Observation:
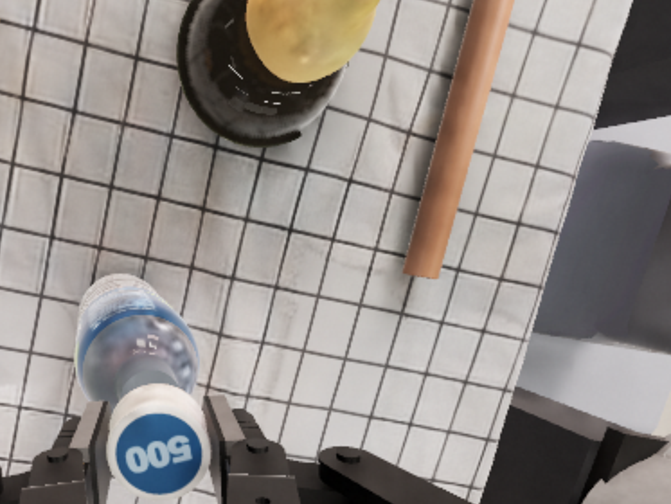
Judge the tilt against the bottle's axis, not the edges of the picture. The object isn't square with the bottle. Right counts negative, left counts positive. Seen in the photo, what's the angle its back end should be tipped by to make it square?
-6°

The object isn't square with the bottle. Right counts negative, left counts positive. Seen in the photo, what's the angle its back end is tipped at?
6°

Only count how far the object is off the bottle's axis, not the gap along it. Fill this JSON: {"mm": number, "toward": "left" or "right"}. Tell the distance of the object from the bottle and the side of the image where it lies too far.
{"mm": 1.3, "toward": "left"}

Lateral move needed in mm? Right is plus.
1.3 mm

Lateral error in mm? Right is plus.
-1.3 mm

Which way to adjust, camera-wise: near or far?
Far.
